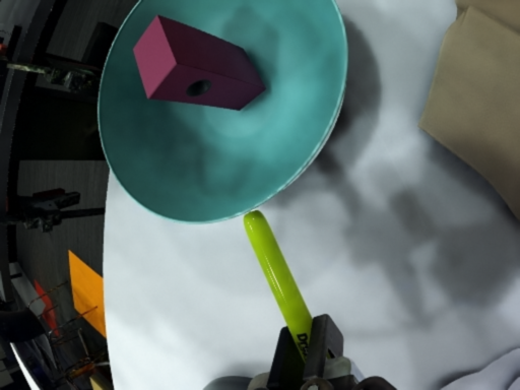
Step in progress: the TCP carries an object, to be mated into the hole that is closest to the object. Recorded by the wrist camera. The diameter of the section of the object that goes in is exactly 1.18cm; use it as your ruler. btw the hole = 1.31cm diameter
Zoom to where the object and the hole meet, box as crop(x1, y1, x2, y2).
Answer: crop(80, 20, 400, 340)
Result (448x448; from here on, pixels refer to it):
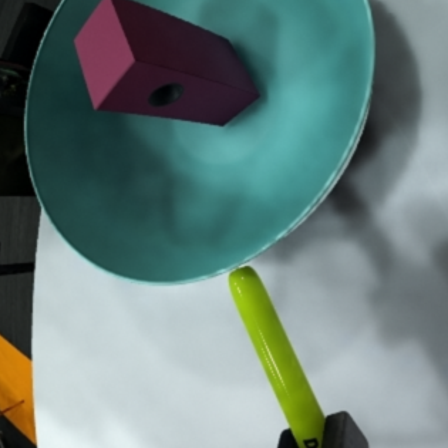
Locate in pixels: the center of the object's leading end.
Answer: (239, 270)
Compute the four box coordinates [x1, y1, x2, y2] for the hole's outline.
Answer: [150, 84, 181, 105]
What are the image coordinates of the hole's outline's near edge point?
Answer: (162, 87)
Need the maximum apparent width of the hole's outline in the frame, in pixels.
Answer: 33
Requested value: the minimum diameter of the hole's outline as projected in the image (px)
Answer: 17
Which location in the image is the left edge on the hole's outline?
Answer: (151, 102)
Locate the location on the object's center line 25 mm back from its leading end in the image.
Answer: (268, 336)
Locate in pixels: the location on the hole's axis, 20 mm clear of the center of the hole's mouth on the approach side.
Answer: (183, 135)
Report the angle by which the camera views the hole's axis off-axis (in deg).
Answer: 57
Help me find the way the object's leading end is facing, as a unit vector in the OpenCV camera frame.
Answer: [-0.40, -0.87, 0.27]
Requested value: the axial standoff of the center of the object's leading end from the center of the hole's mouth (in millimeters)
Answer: 75
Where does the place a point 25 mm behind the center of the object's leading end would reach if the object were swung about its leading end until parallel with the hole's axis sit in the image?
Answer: (269, 335)
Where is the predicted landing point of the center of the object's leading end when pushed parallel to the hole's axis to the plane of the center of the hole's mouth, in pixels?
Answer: (161, 96)
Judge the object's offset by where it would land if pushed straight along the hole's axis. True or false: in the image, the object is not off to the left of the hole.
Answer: False
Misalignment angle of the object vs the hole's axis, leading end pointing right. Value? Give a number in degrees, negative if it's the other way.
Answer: +1
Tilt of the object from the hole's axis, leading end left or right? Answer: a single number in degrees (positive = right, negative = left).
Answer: +1
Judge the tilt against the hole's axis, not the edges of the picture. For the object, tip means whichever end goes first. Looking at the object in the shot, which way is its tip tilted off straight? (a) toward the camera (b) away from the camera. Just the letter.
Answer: b
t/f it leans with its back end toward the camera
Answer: true
